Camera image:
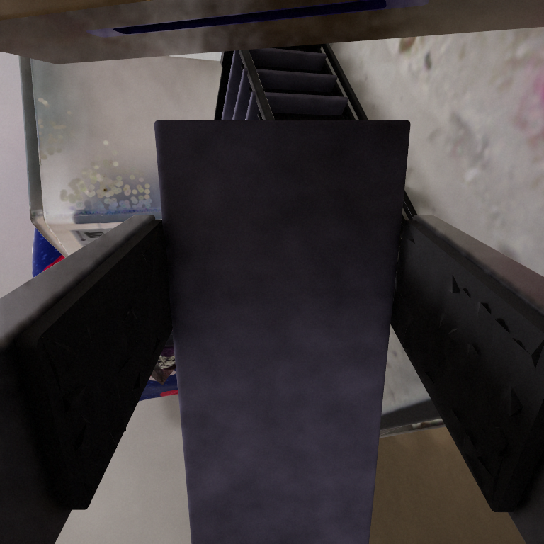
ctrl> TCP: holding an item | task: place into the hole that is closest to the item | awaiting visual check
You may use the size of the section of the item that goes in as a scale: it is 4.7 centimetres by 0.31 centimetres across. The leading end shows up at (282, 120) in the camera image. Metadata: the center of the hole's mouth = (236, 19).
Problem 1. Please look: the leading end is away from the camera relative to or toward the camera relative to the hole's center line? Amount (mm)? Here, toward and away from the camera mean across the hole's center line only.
Away, 2 mm
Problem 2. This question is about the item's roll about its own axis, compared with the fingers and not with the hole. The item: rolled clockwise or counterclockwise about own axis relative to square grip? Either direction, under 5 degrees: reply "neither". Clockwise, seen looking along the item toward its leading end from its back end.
neither
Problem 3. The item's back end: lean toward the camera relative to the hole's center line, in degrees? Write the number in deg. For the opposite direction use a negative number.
1
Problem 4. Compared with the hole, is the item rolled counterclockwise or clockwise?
Clockwise
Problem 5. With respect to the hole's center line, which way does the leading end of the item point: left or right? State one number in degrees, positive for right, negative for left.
0
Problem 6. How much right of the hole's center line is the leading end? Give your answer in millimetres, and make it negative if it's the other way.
8
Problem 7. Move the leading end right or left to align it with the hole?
Left
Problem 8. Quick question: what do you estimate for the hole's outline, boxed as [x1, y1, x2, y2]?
[119, 1, 385, 33]
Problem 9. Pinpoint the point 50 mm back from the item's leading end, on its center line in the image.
(280, 360)
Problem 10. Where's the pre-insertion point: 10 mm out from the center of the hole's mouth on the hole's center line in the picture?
(237, 85)
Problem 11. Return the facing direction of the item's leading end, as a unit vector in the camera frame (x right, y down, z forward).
[0.00, -0.95, -0.30]
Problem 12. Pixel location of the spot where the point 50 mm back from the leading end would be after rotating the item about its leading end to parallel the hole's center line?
(279, 357)
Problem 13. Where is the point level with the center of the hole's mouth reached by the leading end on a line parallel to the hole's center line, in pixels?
(283, 23)
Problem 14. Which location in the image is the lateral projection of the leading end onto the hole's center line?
(238, 119)
